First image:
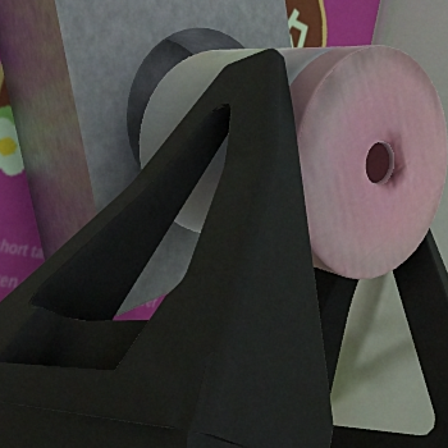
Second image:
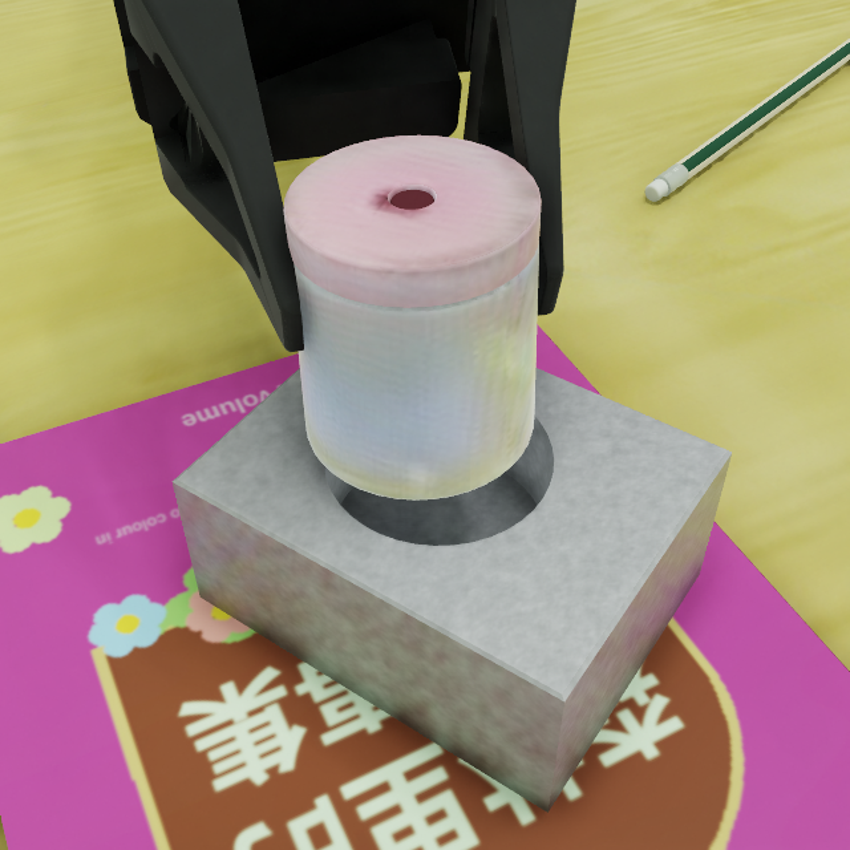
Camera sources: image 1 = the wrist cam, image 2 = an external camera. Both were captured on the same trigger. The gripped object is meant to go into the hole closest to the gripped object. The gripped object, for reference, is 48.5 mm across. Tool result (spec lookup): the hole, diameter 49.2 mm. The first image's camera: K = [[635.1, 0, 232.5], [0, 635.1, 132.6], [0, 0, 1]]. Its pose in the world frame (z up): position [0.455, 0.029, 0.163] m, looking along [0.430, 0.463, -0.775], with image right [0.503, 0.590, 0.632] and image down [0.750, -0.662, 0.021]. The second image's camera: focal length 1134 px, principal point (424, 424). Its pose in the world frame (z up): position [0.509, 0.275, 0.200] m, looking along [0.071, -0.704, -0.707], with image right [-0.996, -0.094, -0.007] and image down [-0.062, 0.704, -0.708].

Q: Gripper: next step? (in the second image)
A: Swing the gripped object's back end 3° closer to the camera, pivoting on its leading end. Move the gripped object 4 mm right and 5 mm closer to the camera. Then slide it straight in.
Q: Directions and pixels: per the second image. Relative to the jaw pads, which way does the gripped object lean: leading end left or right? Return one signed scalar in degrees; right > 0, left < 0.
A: 0
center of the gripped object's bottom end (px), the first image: (216, 141)
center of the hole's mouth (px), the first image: (205, 118)
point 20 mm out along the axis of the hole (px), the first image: (253, 118)
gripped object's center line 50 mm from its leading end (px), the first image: (360, 160)
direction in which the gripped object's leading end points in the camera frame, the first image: [-0.61, -0.07, 0.79]
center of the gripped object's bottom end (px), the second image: (420, 422)
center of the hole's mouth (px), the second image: (438, 456)
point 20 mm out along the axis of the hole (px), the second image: (439, 388)
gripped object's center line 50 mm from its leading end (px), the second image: (413, 221)
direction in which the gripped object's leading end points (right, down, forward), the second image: [0.02, 0.74, 0.67]
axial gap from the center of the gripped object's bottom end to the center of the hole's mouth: 5 mm
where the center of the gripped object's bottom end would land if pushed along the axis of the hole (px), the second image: (420, 439)
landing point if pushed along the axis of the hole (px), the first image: (204, 140)
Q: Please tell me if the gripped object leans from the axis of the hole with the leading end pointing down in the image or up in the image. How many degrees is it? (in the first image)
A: up, 3°
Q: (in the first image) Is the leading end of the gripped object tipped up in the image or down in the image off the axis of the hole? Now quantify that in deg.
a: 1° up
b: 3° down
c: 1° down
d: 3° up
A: d
